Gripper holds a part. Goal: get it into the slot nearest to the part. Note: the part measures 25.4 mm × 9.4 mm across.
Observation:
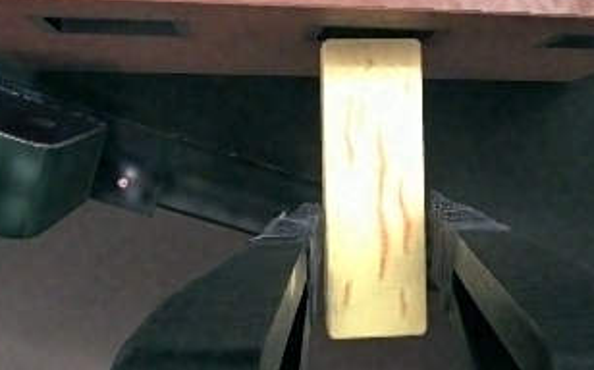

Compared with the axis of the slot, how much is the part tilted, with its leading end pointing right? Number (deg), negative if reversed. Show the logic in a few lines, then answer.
Leading end at (369, 41)
50 mm back along its center line: (373, 232)
If it were straight, that would be at (371, 235)
The difference has a component of 1.6 px right
At about 3.92 px/mm, that's 1.6 / 3.92 = 0.4 mm
Its back end leans asin(0.4 / 50) = 0° that way
Final answer: 0
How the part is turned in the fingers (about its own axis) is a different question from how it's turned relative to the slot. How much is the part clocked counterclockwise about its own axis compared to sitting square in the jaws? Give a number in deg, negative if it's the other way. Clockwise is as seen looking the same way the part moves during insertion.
-6
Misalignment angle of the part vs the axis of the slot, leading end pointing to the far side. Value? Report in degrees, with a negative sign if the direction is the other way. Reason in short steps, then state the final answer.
If it were straight, the part would be seen about 76° from end-on
It's seen about 81° from end-on
Its back end leans 81 - 76 = 5° to the far side, so its leading end points to the near side
Final answer: -5
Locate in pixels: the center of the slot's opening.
(375, 35)
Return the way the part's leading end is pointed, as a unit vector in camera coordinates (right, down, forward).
[-0.02, -1.00, 0.01]
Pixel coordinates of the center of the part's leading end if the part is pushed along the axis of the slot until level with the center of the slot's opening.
(369, 36)
